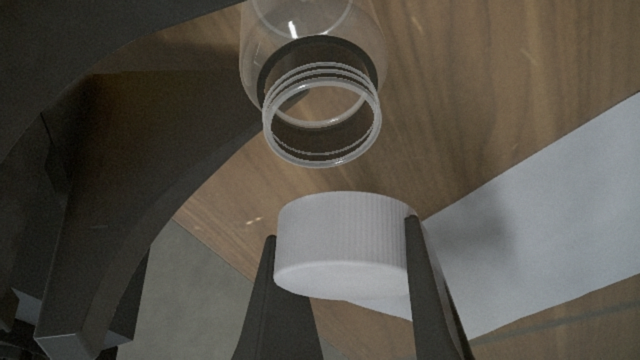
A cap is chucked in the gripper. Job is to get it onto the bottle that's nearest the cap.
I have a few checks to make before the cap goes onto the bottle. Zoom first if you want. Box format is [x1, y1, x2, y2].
[220, 0, 540, 320]
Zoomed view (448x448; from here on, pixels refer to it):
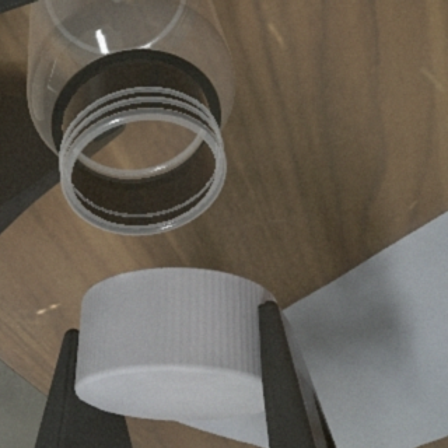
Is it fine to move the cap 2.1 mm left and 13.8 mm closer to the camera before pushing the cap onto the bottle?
Not yet. Tilt the cap's back end 9° right and 13° closer to the camera, pivoting on its leading end. Then make that move, and slide it straight on.
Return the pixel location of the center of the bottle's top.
[144, 181]
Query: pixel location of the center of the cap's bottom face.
[173, 304]
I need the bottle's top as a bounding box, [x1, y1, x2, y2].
[60, 112, 227, 237]
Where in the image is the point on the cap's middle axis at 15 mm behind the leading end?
[172, 381]
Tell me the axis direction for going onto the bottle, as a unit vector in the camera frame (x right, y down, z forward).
[-0.09, -0.75, 0.65]
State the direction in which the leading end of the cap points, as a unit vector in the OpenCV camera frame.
[0.04, -0.89, 0.45]
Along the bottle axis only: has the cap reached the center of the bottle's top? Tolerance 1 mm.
No
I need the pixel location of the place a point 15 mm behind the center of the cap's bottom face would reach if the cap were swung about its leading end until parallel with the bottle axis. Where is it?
[184, 373]
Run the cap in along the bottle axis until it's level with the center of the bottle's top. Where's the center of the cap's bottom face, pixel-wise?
[161, 227]
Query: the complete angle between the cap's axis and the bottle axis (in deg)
16°
